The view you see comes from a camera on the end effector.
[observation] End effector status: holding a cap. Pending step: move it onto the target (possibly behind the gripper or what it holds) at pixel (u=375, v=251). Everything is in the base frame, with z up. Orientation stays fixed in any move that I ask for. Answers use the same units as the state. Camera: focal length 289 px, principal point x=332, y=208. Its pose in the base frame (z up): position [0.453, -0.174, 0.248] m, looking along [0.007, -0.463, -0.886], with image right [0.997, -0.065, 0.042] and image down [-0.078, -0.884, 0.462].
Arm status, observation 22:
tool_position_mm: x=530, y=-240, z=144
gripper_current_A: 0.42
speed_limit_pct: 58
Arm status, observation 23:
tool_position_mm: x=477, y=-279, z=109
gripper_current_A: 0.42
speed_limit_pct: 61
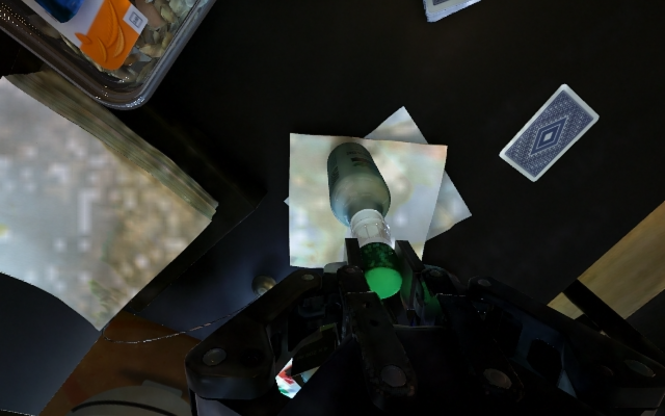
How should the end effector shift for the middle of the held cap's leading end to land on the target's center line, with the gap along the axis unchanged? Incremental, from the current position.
x=1, y=4, z=0
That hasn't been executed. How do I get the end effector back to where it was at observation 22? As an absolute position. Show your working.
Now at x=477, y=-279, z=109
Move by x=53, y=39, z=35
x: 477 + 53 = 530
y: -279 + 39 = -240
z: 109 + 35 = 144
Final answer: x=530, y=-240, z=144
